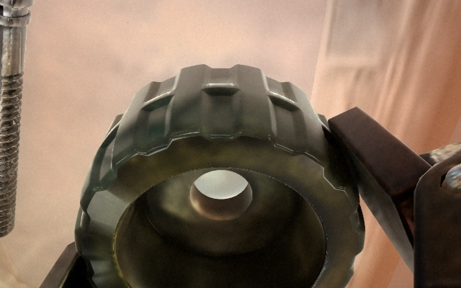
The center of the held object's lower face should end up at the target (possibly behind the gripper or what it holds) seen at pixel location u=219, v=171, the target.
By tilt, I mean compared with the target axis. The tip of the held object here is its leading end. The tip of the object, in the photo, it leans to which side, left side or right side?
right
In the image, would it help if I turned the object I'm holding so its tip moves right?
No
